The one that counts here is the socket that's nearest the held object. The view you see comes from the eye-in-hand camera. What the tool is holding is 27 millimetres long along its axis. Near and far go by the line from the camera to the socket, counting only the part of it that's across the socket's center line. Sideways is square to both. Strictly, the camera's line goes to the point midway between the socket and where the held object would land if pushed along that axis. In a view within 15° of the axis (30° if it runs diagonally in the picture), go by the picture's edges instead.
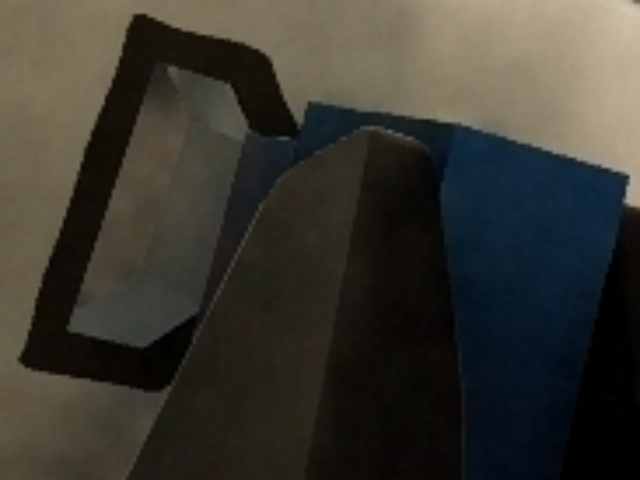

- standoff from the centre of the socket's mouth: 9 mm

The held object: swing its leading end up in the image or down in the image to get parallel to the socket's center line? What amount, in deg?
5° up

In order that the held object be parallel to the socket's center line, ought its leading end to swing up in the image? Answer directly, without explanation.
yes
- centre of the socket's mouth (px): [175, 213]
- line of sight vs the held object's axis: 29°
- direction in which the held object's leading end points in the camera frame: [-0.51, 0.06, 0.86]
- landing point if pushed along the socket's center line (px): [204, 239]
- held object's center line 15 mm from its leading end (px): [386, 307]

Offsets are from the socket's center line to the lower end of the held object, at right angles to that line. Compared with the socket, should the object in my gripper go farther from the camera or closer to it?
It should go closer to the camera.

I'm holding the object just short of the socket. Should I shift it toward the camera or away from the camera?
I should shift it toward the camera.
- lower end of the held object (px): [265, 271]
